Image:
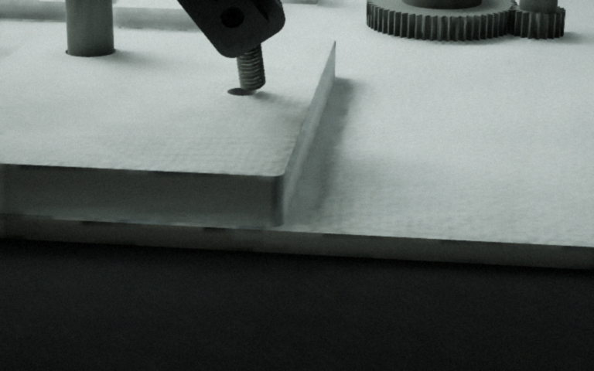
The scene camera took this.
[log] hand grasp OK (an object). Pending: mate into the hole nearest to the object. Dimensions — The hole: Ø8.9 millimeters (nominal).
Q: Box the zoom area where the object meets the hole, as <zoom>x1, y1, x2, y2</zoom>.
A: <zoom>200, 20, 300, 120</zoom>
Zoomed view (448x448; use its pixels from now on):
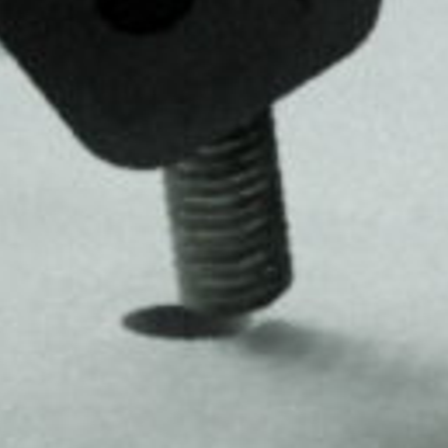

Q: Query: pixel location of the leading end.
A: (236, 287)

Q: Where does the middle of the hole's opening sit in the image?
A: (189, 320)

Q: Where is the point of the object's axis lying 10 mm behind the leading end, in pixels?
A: (219, 157)

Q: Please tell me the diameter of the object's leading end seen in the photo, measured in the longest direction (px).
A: 118 px

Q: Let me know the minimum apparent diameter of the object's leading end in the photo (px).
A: 59 px

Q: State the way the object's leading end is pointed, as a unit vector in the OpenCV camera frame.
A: [0.09, 0.81, 0.57]

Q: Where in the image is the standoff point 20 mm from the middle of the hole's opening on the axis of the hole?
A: (188, 28)

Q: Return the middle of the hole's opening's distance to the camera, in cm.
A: 39.2 cm

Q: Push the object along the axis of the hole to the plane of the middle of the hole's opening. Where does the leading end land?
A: (236, 325)

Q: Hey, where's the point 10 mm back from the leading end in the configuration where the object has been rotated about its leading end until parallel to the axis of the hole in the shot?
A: (235, 142)

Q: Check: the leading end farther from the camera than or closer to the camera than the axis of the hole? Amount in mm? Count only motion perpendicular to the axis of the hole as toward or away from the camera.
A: Closer, 1 mm

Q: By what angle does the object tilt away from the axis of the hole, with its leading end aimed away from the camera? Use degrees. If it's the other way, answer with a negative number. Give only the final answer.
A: 15

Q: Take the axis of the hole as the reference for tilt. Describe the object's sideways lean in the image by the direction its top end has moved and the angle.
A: Left, 6°

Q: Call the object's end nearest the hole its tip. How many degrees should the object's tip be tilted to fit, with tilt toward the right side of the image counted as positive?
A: -6°
